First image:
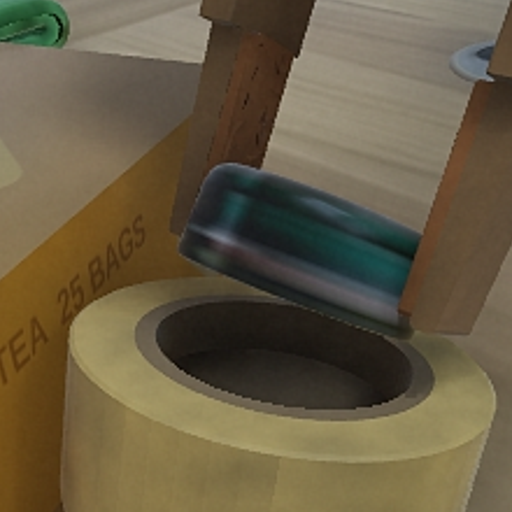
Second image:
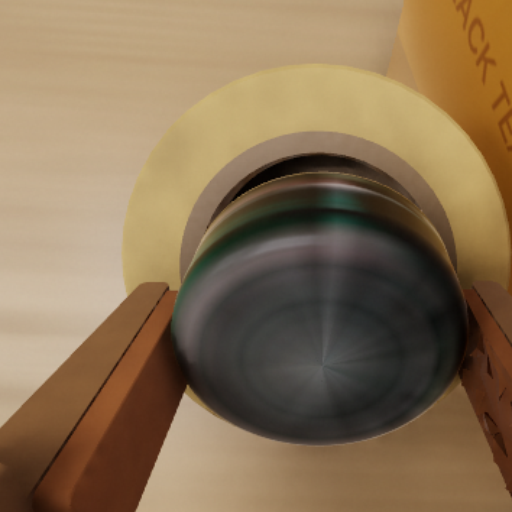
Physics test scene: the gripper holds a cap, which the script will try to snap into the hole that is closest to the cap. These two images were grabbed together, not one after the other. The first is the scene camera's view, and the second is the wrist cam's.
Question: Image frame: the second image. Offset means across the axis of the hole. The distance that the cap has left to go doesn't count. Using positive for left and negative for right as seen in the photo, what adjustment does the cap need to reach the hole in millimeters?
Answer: +0.6 mm
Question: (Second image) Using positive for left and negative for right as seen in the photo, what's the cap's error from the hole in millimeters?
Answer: -0.6 mm
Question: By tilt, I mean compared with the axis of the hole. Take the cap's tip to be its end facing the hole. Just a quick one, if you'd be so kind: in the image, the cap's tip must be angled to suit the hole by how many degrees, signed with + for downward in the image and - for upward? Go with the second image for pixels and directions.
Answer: +20°
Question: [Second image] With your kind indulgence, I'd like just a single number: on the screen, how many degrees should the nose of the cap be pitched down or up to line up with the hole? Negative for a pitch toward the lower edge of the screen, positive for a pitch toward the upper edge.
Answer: -20°
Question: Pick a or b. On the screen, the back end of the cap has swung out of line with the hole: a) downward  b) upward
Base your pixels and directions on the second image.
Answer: a
